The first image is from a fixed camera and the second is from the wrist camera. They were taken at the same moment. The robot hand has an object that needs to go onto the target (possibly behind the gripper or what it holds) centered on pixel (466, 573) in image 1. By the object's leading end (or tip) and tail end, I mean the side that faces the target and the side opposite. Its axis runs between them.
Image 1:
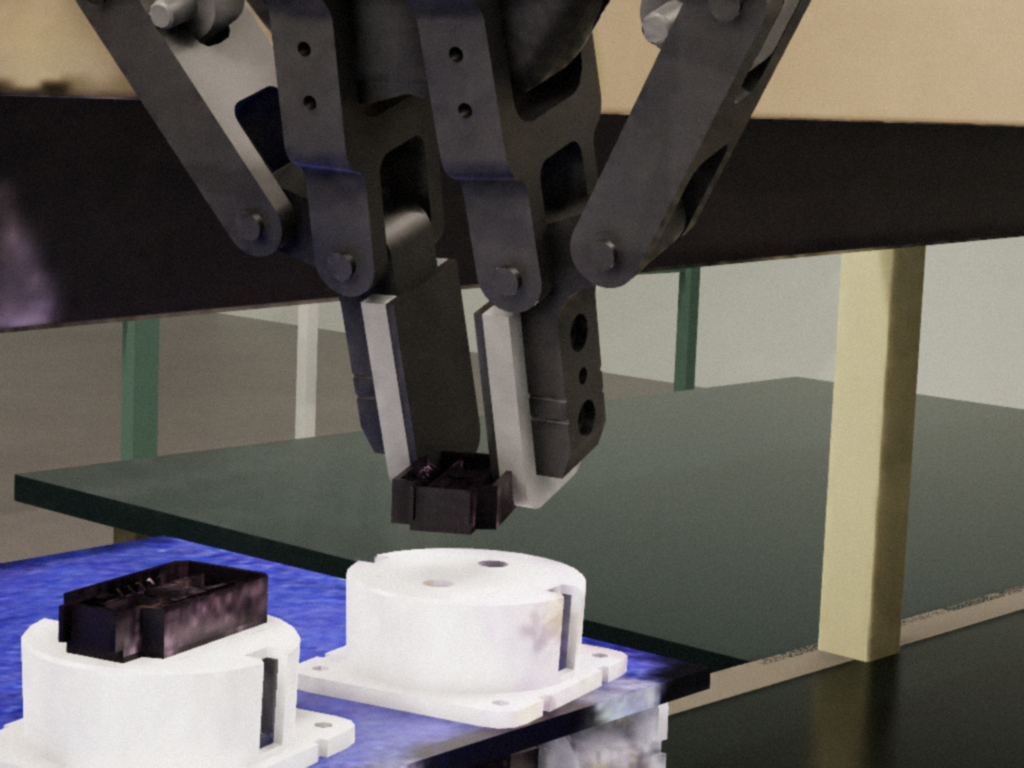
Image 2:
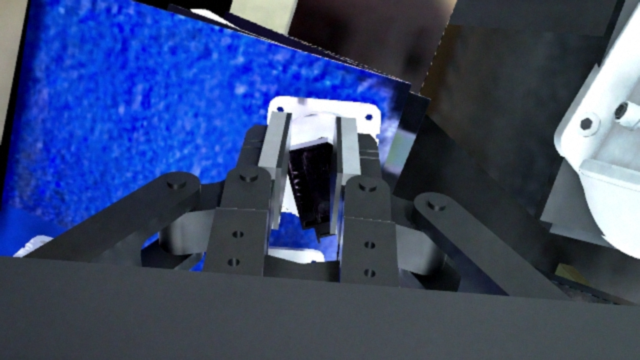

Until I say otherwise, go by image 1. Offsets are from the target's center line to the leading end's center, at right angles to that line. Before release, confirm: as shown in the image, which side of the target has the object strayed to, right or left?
Left
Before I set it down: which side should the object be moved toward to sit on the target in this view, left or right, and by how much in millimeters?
Right, 1.9 millimeters
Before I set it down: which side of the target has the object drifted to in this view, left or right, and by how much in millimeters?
Left, 1.9 millimeters
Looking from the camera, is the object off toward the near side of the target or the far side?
Near side
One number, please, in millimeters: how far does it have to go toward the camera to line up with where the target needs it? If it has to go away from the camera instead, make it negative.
-2.6 mm
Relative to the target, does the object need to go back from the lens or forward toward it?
Back from the lens, 2.6 mm.
